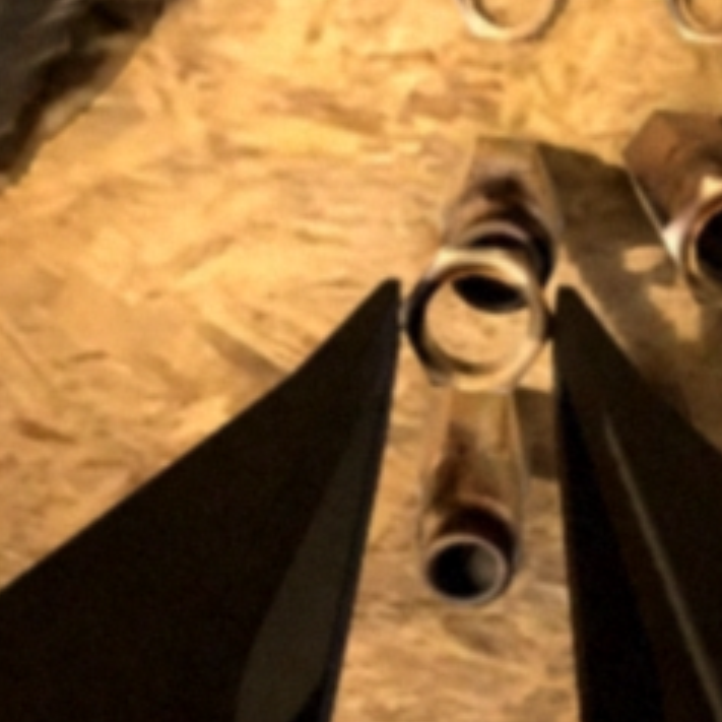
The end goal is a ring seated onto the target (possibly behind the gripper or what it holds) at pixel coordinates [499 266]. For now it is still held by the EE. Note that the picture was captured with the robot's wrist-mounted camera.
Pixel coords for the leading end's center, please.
(477, 313)
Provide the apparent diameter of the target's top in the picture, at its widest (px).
107
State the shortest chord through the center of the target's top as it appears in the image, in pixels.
97
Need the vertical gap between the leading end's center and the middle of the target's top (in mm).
9
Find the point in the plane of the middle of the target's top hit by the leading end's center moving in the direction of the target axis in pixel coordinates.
(480, 287)
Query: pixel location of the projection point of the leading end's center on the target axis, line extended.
(498, 291)
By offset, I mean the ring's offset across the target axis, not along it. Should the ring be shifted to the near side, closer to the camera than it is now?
Yes
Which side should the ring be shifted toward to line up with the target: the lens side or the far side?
the lens side
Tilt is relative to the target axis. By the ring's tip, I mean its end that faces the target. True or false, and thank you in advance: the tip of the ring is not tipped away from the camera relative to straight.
False
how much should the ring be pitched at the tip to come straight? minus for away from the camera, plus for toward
+5°
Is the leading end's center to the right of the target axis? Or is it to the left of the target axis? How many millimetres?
4 mm left
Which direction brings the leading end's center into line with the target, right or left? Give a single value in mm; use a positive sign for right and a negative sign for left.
4
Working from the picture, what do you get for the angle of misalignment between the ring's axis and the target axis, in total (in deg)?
6
